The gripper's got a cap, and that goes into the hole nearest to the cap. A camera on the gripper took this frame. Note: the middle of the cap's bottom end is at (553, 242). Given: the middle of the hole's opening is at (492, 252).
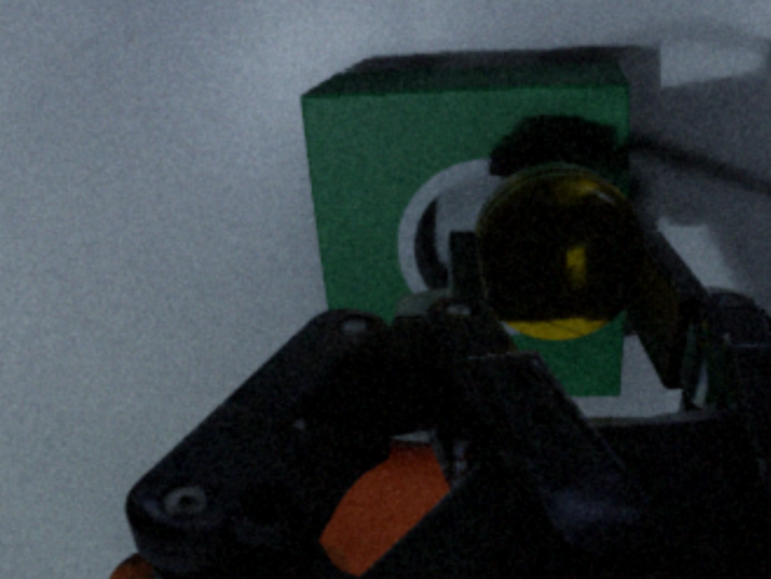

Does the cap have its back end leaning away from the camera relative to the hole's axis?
No
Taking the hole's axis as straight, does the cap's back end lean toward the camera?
Yes
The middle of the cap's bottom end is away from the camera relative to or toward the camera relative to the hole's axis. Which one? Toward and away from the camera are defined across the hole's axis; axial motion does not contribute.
Toward
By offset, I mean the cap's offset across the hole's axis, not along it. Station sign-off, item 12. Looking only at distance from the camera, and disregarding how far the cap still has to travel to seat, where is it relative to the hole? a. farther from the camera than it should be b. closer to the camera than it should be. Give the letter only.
b
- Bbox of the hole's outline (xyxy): [414, 175, 572, 321]
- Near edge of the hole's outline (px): (499, 176)
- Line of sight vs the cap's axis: 19.5°
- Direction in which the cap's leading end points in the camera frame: [0.03, -0.23, 0.97]
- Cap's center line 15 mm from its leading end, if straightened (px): (553, 268)
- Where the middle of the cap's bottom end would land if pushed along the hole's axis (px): (553, 230)
